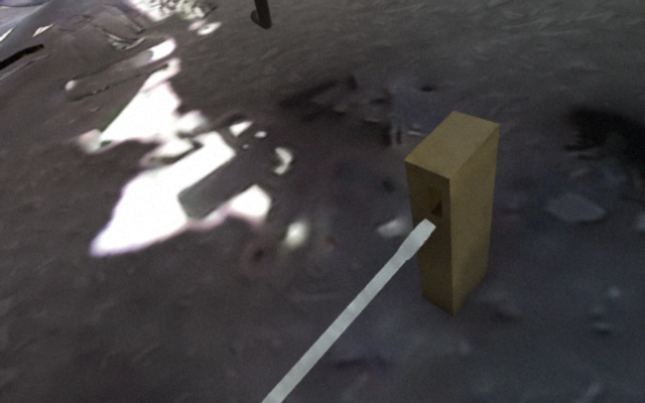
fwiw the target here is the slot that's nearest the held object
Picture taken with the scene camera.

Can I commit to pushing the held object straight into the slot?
Not yet. Roll the held object 23° counterclockwise, as seen from its tail end. Shift the held object 0.0039 m left and 0.0050 m closer to the camera. Then guide it straight in.

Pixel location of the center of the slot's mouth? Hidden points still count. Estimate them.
[435, 202]

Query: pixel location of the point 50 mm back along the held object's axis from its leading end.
[339, 325]

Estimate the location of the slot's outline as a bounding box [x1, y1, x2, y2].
[427, 185, 442, 219]

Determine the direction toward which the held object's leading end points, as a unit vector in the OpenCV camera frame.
[0.68, -0.63, 0.37]

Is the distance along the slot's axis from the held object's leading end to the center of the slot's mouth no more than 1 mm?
no

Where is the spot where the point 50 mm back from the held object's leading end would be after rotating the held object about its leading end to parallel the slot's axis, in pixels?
[340, 326]

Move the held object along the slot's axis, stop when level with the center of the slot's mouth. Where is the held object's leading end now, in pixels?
[438, 214]

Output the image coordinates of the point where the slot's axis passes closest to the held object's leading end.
[424, 214]
